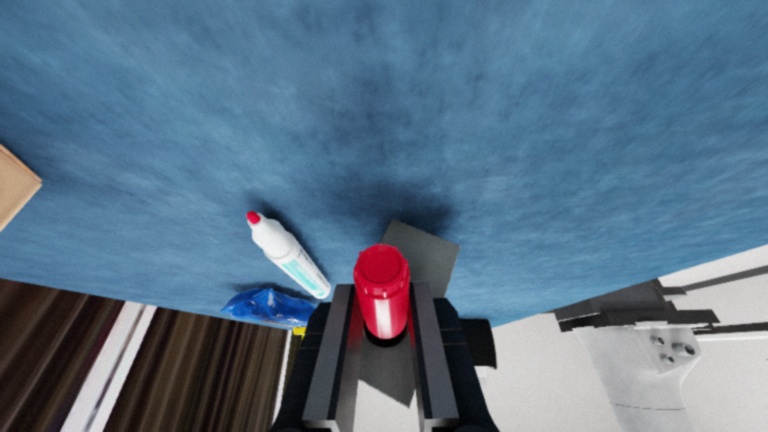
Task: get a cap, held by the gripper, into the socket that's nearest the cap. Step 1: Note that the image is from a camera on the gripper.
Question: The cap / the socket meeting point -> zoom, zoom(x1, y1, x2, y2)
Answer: zoom(300, 210, 460, 370)
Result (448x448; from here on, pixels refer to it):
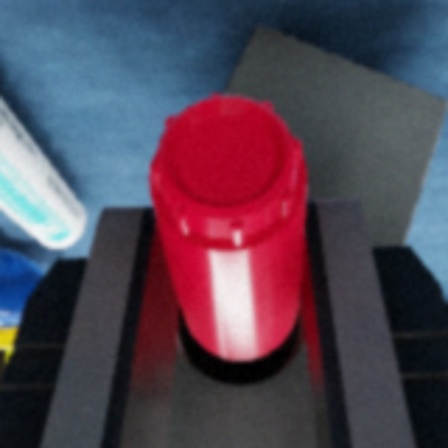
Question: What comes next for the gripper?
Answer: Swing the cap's rear end 2.7° right and 10.4° down in the image, pivoting on its leading end. Then guide it straight in.
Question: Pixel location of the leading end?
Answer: (240, 298)
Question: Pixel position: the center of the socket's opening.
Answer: (239, 303)
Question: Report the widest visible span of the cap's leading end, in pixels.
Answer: 121 px
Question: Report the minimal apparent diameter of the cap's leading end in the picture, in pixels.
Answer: 116 px
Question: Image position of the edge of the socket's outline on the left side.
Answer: (168, 303)
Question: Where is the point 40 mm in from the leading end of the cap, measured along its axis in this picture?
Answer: (227, 167)
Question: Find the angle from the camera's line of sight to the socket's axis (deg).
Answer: 6.8°
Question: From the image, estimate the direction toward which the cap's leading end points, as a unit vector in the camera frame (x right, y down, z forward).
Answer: [0.04, 0.65, 0.76]
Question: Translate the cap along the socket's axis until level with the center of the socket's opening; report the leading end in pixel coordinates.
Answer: (240, 300)
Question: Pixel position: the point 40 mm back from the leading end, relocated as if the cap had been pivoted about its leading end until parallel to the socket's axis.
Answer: (247, 241)
